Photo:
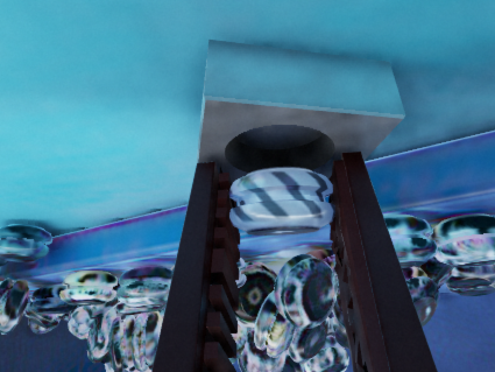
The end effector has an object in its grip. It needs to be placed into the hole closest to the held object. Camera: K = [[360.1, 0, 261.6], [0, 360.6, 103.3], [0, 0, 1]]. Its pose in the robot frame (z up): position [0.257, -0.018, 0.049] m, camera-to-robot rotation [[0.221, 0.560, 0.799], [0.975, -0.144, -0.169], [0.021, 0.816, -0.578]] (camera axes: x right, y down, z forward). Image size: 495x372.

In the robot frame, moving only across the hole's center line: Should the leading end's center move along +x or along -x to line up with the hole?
-x

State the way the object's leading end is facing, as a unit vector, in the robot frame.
[-0.19, 0.02, -0.98]

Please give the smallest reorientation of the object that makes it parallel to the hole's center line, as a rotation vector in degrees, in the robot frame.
[-1, -11, 0]

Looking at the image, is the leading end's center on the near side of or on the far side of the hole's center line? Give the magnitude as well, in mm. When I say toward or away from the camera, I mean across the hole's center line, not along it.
6 mm to the far side

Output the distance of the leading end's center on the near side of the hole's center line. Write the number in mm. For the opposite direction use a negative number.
-6

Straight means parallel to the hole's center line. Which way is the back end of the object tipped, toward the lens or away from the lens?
Away from the lens

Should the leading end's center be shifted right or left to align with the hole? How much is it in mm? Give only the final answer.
0 mm
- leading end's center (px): (279, 174)
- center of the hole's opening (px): (279, 153)
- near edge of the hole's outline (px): (278, 124)
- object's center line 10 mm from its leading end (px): (282, 222)
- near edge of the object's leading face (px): (279, 163)
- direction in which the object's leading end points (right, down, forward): [-0.04, -0.91, 0.41]
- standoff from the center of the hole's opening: 2 mm
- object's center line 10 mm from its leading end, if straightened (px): (282, 220)
